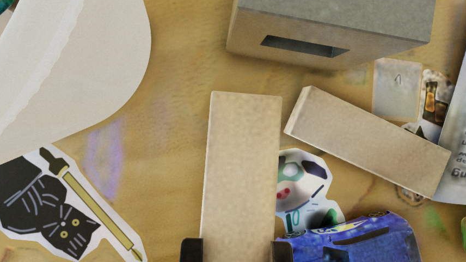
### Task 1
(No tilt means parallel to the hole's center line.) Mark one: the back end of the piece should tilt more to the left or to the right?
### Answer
left
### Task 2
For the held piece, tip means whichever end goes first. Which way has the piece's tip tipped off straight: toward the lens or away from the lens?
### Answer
Away from the lens, by 3°.
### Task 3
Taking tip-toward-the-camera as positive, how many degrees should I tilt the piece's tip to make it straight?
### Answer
3 degrees
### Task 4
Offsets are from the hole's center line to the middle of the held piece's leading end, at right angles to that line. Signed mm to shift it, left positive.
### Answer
-18.1 mm
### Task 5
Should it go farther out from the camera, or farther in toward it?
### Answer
Farther out from the camera, 6.2 mm.
